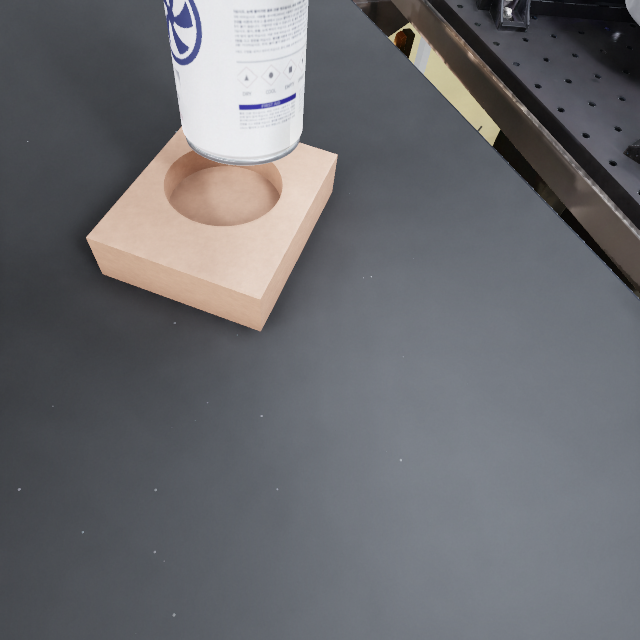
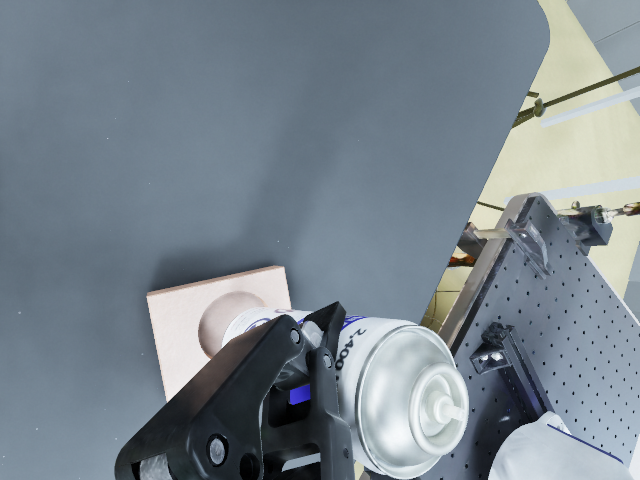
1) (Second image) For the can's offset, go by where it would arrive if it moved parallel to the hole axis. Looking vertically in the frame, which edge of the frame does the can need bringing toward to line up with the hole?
The top edge
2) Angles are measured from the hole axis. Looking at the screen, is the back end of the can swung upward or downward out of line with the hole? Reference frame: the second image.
upward
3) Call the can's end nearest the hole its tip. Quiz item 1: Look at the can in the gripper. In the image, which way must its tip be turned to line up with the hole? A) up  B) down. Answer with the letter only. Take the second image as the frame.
A
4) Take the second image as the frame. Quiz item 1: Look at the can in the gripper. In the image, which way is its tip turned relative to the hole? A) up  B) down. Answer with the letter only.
B
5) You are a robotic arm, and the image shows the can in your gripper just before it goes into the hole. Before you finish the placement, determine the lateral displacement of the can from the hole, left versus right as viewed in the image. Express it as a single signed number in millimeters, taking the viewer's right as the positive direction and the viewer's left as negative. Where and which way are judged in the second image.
+9.5 mm
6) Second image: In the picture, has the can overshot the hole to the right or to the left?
It has overshot to the right.
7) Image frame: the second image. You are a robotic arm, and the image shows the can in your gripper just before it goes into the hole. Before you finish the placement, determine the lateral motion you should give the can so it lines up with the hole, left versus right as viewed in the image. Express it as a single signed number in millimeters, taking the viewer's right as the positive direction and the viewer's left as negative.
-9.5 mm
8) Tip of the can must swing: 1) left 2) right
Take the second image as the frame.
2
